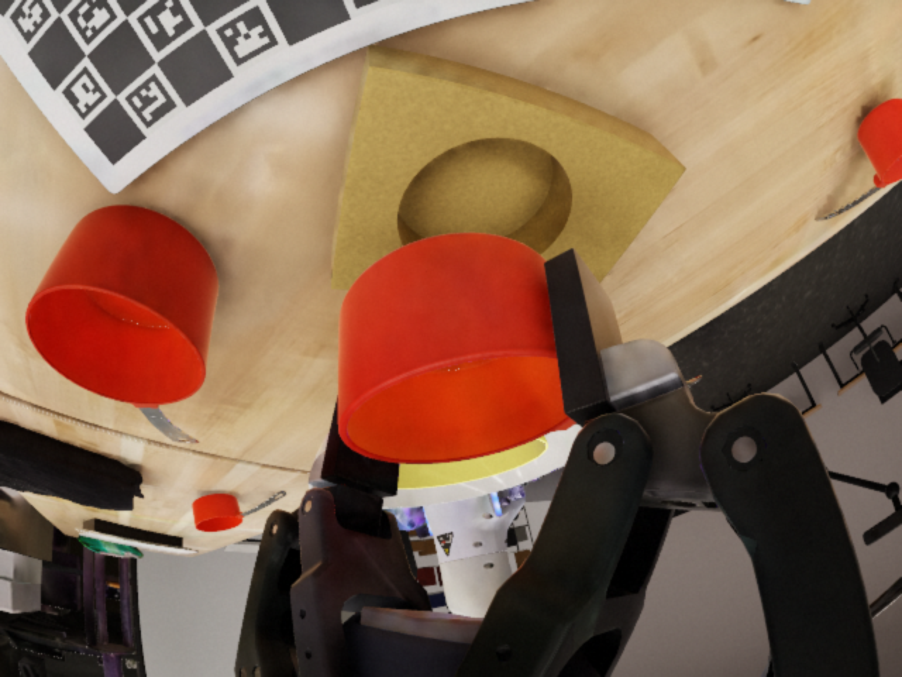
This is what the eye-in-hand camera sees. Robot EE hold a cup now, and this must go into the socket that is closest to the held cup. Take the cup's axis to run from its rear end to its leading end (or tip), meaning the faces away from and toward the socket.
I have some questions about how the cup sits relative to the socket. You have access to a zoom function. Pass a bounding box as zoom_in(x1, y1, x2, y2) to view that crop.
zoom_in(130, 0, 630, 500)
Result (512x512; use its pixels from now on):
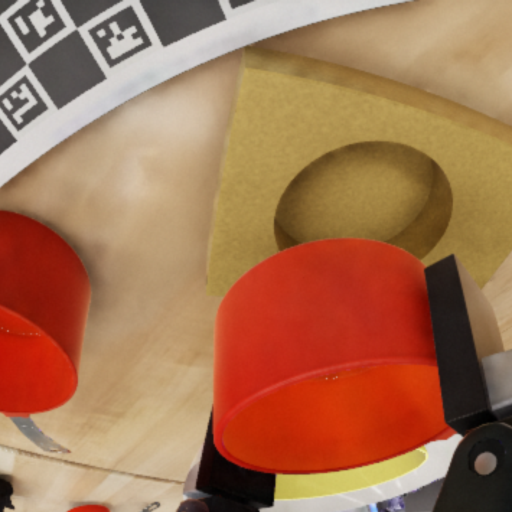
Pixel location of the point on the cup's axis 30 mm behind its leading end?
(349, 418)
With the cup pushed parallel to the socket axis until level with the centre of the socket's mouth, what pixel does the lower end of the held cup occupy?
(307, 229)
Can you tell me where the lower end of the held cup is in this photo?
(327, 318)
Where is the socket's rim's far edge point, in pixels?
(380, 280)
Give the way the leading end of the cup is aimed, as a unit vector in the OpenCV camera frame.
[-0.17, -0.82, 0.55]
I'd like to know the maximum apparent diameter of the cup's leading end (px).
219 px
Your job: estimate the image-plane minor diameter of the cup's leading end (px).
137 px
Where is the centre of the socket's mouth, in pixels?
(366, 222)
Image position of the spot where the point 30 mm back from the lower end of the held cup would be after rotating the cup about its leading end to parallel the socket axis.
(350, 418)
